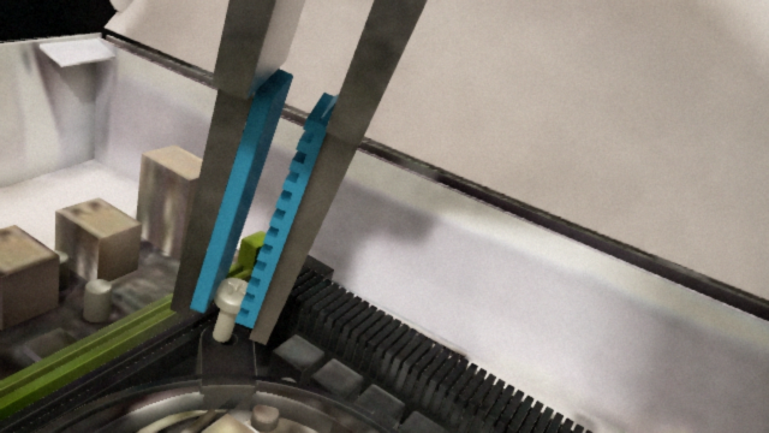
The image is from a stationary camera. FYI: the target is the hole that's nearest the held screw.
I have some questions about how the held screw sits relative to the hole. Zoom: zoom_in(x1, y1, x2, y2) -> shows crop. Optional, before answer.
zoom_in(170, 260, 300, 390)
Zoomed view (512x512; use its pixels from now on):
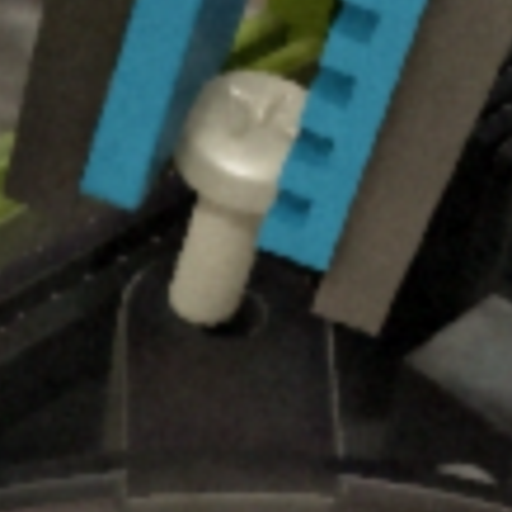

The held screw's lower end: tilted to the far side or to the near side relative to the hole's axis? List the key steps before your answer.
Lower end at [202, 302]
10 mm back along its center line: [240, 182]
If it were straight, that would be at [226, 162]
The difference has a component of 16.5 px to the near side
At about 11.26 px/mm, that's 16.5 / 11.26 = 1.5 mm
Its rear end leans asin(1.5 / 10) = 9° that way, so its lower end points to the far side
Final answer: far side

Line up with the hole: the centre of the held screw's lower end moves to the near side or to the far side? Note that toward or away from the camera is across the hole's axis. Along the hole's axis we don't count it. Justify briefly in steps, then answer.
Lower end at [202, 302], hole at [226, 310]
Gap along the axis ≈ 1.5 mm
Pushed straight in, it lands at [199, 321]
Its miss has a component of 15.2 px to the near side
Scale that way ≈ 11.64 px/mm
Offset = 15.2 / 11.64 = 1.3 mm
Final answer: far side

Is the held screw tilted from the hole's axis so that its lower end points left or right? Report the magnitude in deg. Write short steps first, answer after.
Lower end at [202, 302]
10 mm back along its center line: [240, 182]
If it were straight, that would be at [226, 162]
The difference has a component of 17.4 px right
At about 18.54 px/mm, that's 17.4 / 18.54 = 0.9 mm
Its rear end leans asin(0.9 / 10) = 5° that way, so its lower end points left
Final answer: left, 5 deg
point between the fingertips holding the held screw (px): [246, 157]
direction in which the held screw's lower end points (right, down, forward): [-0.35, 0.76, 0.55]
